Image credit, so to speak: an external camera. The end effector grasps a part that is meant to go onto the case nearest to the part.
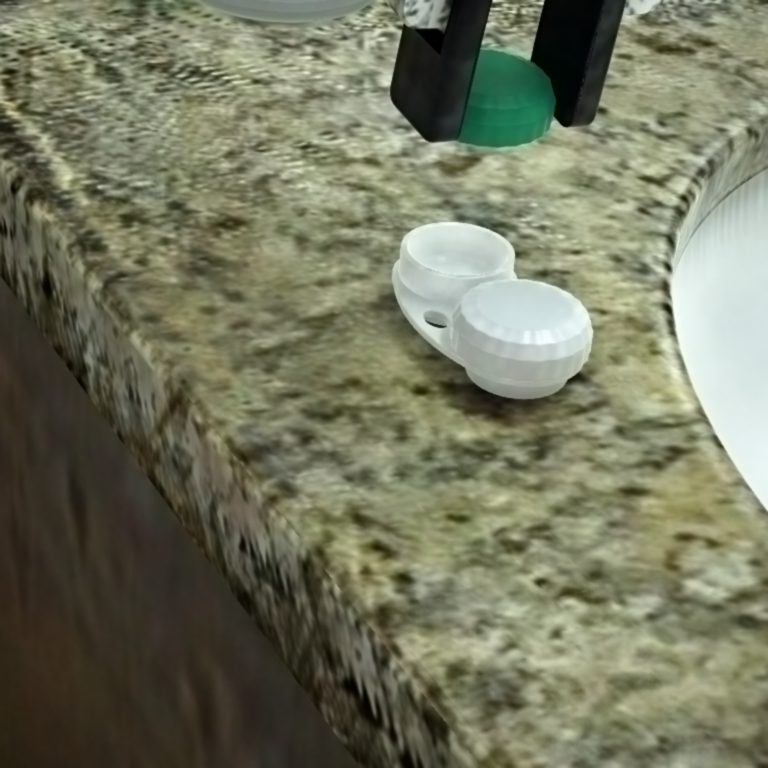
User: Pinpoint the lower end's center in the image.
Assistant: (482, 112)

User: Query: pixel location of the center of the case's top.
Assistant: (458, 249)

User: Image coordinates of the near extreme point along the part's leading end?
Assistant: (478, 147)

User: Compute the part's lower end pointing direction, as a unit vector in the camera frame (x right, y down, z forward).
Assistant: [-0.11, 0.81, 0.57]

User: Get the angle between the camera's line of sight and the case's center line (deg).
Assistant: 61 deg

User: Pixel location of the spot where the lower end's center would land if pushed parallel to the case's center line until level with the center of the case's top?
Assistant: (465, 258)

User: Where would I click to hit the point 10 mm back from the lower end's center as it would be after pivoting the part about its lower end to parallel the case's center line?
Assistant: (486, 72)

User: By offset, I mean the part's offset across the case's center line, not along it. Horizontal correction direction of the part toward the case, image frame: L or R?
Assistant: L

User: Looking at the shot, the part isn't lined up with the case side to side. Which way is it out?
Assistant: Right

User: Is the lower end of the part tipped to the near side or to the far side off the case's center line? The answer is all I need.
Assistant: far side

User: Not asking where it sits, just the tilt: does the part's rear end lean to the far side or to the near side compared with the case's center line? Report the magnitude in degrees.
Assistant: near side, 3 deg

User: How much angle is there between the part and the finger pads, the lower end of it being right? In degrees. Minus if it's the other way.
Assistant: 4

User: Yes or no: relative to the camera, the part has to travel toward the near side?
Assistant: No

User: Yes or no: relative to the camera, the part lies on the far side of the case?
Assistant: No

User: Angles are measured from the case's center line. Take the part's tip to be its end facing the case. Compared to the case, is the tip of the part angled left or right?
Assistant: Left.

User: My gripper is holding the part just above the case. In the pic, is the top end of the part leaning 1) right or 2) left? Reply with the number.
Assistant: 1
